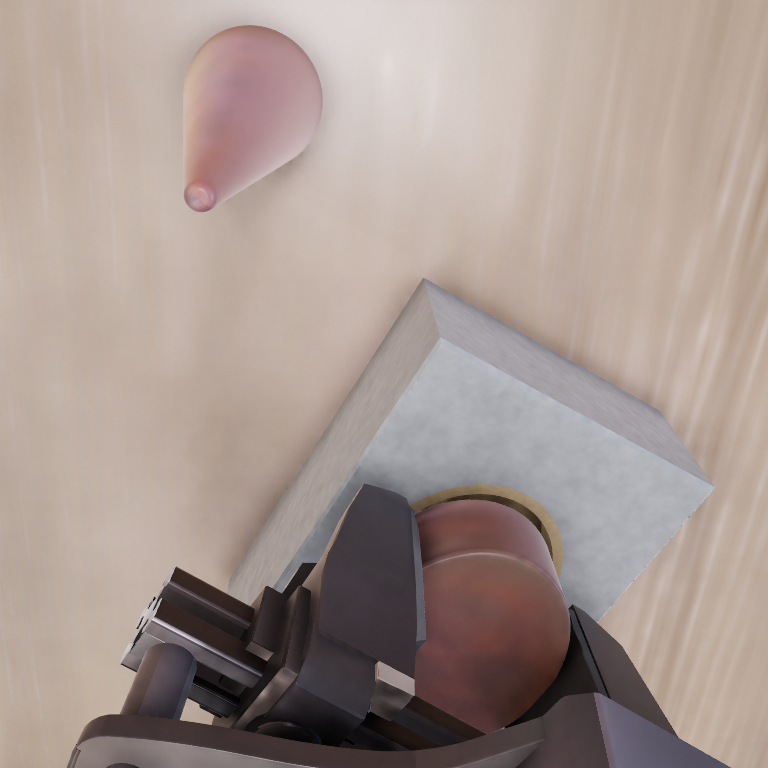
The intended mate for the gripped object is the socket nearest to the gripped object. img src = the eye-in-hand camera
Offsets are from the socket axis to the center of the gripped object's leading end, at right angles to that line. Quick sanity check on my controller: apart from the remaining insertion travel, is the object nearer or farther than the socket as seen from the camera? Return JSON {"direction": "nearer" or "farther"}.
{"direction": "nearer"}

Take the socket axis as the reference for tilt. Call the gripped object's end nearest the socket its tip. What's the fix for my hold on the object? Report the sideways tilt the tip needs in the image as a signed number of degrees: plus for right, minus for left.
-2°

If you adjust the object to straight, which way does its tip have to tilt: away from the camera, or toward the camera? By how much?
Toward the camera, 5 degrees

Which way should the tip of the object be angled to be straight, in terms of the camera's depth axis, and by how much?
Toward the camera, 5°

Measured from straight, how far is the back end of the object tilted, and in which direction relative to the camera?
5°, toward the camera

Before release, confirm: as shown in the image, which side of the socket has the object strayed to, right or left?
Left

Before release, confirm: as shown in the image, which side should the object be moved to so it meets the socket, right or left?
Right
